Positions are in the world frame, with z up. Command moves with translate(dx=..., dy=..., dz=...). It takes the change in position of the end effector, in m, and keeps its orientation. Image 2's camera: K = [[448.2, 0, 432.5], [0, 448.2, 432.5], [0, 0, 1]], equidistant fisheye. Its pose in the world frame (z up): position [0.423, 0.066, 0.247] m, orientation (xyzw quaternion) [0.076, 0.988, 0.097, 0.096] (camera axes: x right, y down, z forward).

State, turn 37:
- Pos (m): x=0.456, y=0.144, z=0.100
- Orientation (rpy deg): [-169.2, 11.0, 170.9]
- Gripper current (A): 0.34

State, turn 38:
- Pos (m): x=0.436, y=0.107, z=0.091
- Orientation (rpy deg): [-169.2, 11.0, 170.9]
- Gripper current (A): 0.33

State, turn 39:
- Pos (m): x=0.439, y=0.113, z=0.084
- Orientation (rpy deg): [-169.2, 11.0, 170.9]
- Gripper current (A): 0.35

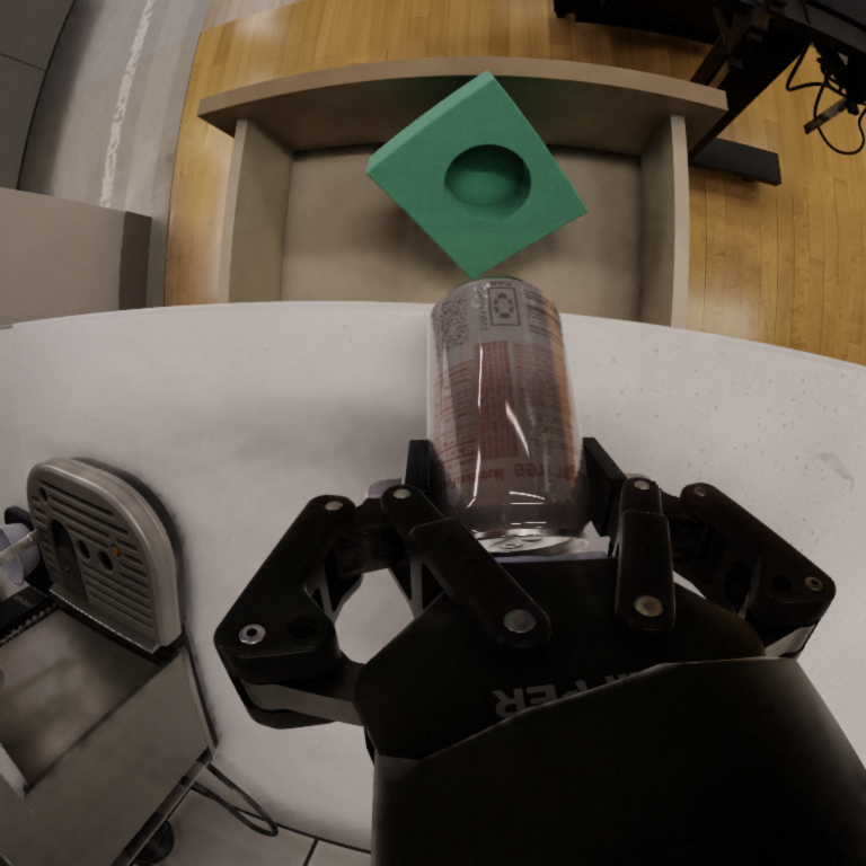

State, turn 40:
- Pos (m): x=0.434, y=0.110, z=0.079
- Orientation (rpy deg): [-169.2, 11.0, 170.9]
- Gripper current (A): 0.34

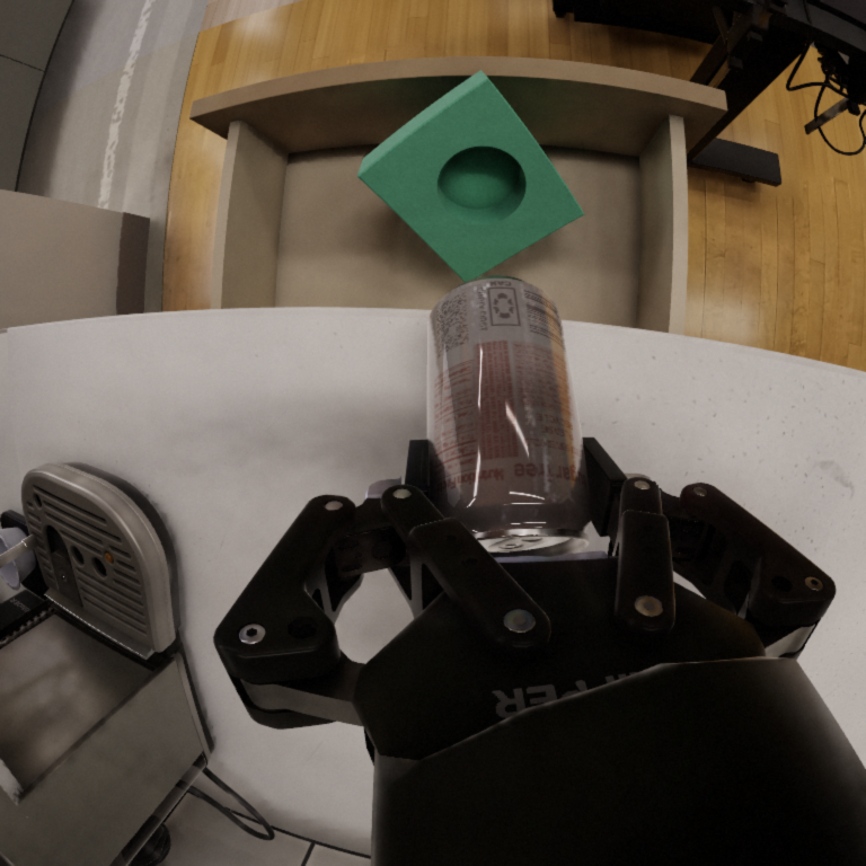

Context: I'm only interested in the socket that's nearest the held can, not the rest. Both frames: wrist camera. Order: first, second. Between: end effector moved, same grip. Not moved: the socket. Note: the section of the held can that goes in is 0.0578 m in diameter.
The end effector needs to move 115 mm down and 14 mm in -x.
translate(dx=-0.014, dy=0.000, dz=-0.115)
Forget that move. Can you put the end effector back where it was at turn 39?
translate(dx=0.005, dy=0.003, dz=0.005)
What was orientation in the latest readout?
[-169.2, 11.0, 170.9]
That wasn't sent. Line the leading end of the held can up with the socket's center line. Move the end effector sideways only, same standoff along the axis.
translate(dx=-0.009, dy=-0.002, dz=0.002)
